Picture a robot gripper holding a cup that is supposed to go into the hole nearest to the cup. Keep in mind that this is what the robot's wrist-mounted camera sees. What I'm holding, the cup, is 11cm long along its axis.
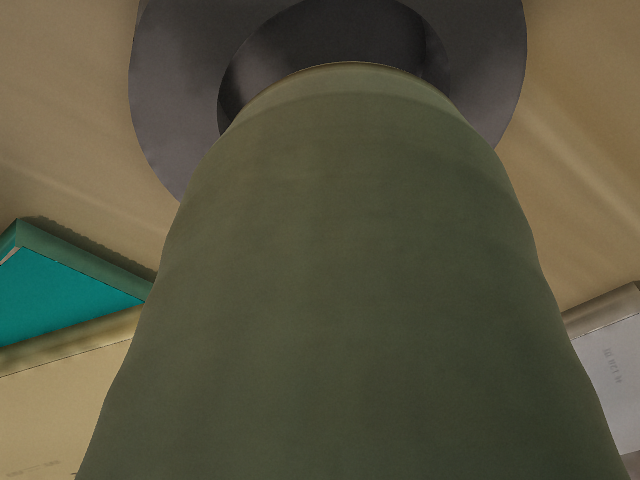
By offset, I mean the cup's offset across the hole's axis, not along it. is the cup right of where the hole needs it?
no

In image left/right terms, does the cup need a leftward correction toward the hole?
No

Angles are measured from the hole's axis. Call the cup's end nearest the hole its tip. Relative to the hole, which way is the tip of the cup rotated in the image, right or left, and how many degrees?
Right, 11 degrees

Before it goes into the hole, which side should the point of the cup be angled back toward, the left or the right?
It should be angled back toward the left.

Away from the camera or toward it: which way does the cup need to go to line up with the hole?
away

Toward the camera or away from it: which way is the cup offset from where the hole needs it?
Toward
